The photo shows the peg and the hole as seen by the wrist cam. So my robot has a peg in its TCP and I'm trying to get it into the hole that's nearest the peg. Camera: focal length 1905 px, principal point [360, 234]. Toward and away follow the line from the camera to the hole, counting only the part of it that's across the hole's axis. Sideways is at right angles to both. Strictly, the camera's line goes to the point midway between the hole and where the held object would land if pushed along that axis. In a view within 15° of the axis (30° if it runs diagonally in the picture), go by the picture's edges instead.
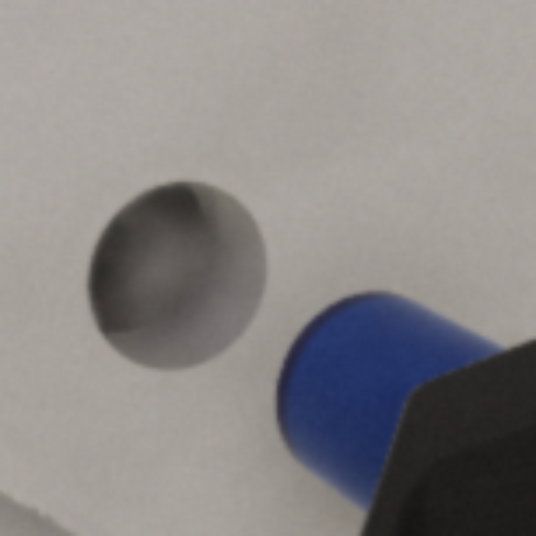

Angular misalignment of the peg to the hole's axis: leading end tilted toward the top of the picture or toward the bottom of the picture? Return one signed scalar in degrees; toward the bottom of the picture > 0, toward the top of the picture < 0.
-1.2

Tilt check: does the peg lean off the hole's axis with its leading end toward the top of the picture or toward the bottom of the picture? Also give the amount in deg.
1.2° up

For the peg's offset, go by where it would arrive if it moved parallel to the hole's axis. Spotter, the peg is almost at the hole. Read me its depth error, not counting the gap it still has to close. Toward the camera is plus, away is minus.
-8 mm

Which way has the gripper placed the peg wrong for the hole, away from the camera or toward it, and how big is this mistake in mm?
Away from the camera, 8 mm.
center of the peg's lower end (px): [363, 386]
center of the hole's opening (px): [180, 276]
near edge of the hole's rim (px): [103, 233]
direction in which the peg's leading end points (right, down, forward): [-0.47, -0.22, 0.86]
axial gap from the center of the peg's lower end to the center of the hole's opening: 22 mm
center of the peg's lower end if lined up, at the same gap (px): [289, 338]
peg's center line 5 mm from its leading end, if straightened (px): [393, 403]
